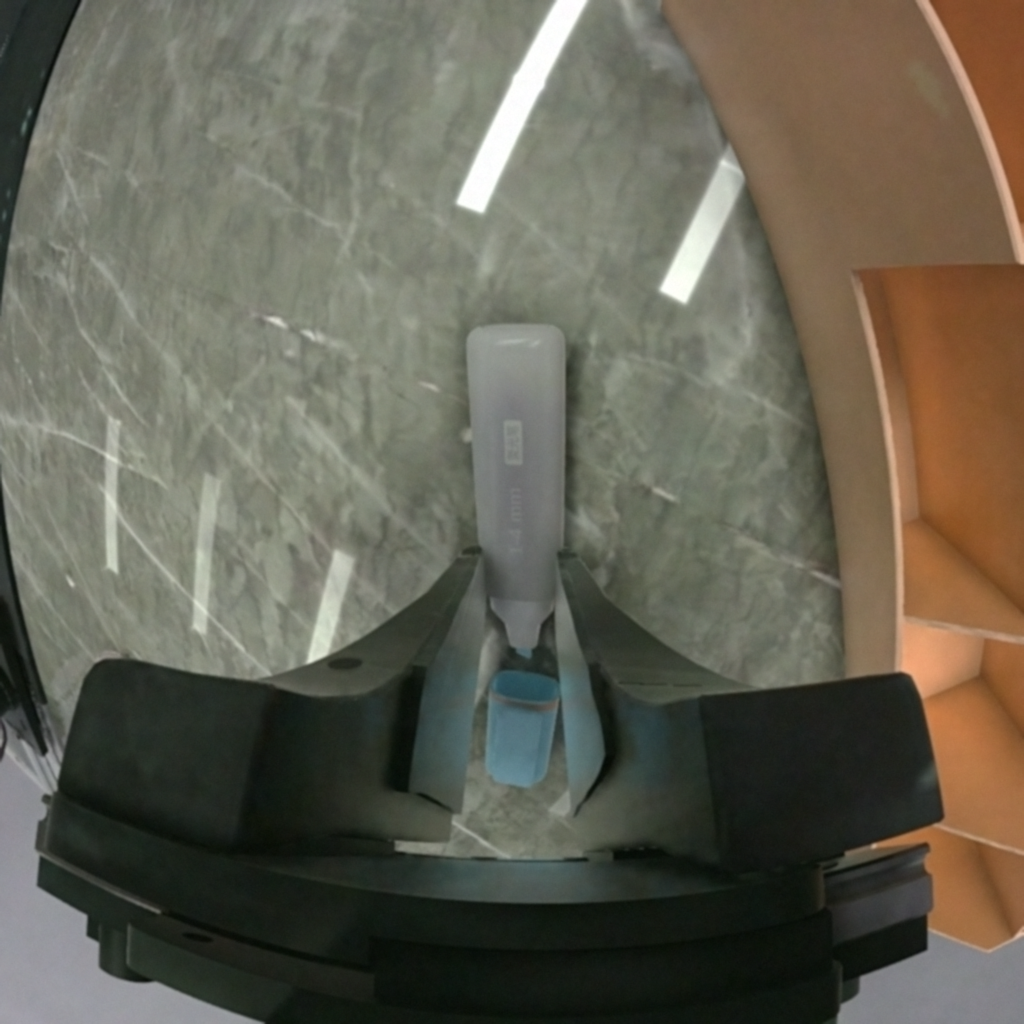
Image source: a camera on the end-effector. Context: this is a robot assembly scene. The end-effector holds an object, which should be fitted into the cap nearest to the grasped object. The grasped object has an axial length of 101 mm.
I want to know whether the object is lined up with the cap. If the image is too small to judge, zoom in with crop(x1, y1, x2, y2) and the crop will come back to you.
crop(420, 570, 590, 740)
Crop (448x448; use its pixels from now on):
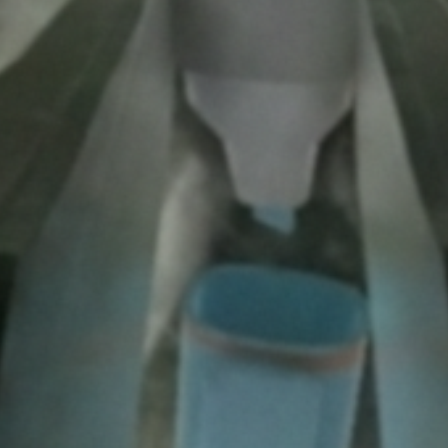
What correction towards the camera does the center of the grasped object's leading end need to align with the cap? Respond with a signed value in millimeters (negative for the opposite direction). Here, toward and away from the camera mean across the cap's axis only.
2.3
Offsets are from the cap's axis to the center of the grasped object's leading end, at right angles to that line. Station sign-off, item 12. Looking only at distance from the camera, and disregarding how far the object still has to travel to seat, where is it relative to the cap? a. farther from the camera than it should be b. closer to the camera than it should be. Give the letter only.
a
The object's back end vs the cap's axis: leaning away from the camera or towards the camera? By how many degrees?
Towards, 5°
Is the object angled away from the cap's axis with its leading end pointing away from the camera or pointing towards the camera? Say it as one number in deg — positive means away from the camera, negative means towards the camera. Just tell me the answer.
5
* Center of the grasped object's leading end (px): (280, 227)
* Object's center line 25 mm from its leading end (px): (277, 64)
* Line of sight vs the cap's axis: 48°
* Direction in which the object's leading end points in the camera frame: [0.03, 0.89, 0.46]
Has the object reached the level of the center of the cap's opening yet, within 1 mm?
No
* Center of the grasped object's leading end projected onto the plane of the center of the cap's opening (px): (273, 295)
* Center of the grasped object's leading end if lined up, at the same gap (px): (284, 239)
